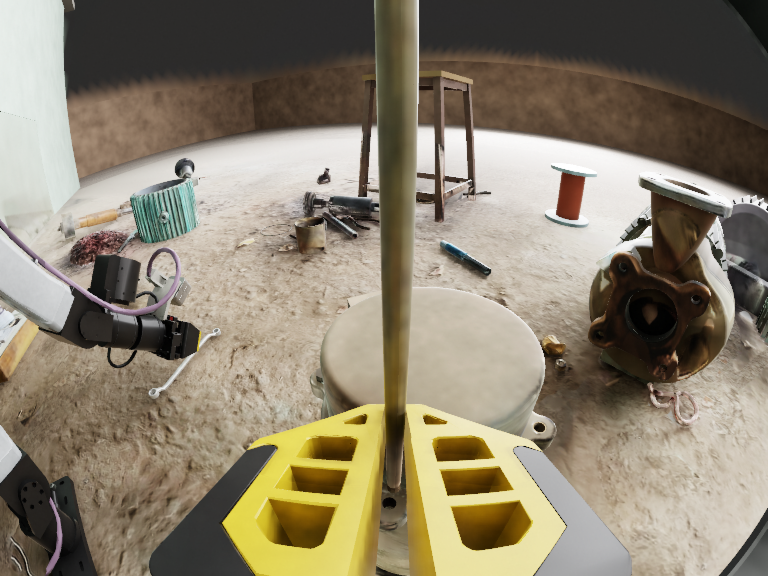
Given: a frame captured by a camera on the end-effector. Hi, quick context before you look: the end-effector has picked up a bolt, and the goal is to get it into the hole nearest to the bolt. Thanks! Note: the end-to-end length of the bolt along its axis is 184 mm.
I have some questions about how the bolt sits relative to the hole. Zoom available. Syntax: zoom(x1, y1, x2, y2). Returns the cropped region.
zoom(350, 430, 450, 530)
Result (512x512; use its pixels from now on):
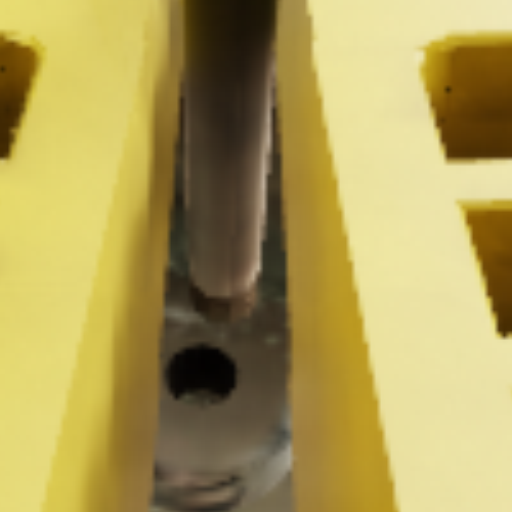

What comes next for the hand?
Tilt the bolt's upper end 8° away from the camera, pivoting on its lower end. Shift the bolt 1.8 mm left and 3.6 mm toward the camera. Then push it straight in.

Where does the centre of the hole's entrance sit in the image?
(200, 375)

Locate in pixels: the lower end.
(223, 296)

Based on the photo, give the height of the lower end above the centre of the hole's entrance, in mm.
8.2

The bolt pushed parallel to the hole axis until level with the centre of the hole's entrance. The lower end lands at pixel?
(222, 338)

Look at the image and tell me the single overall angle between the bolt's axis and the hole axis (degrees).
8

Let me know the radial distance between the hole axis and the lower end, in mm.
4.0
